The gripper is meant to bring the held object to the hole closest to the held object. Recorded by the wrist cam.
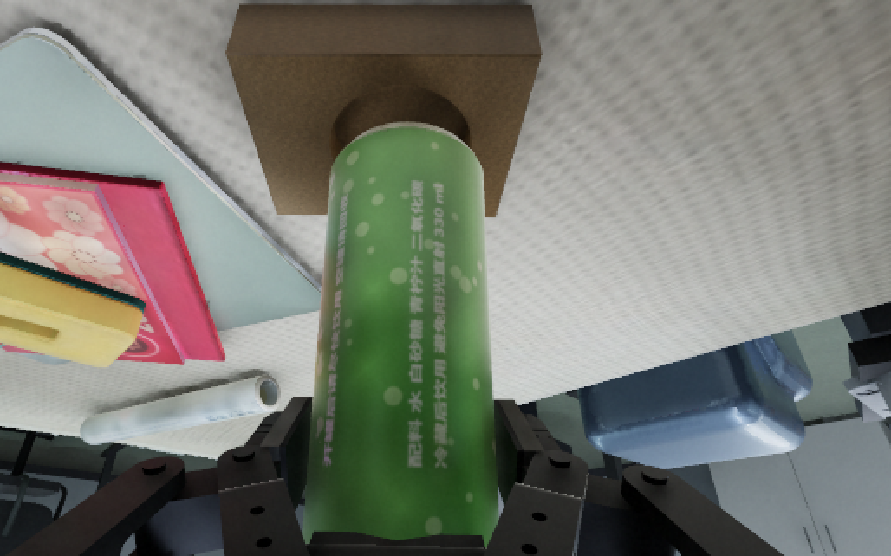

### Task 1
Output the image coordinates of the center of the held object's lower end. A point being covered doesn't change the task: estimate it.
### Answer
[406, 167]

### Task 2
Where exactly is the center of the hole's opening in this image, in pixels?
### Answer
[400, 149]

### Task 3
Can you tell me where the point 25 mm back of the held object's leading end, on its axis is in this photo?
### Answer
[405, 225]

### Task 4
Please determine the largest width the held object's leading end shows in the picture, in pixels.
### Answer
133 px

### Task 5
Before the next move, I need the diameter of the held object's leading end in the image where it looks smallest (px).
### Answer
85 px

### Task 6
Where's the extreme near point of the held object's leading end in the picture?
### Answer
[407, 119]

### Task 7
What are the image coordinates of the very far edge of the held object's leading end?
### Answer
[405, 204]

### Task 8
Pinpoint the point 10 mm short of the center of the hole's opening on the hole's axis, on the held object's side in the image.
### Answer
[399, 167]

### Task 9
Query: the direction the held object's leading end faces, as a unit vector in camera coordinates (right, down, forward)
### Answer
[0.03, -0.95, 0.33]

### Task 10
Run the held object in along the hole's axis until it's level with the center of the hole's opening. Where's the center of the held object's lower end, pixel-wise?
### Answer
[406, 133]

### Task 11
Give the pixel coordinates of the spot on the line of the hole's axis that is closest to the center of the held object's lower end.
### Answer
[399, 182]

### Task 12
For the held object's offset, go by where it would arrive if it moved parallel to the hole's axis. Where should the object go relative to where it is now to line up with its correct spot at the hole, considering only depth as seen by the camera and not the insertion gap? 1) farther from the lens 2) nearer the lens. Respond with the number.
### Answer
1

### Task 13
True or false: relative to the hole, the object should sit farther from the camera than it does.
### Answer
True

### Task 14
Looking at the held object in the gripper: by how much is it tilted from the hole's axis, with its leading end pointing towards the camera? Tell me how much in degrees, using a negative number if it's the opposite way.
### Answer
9
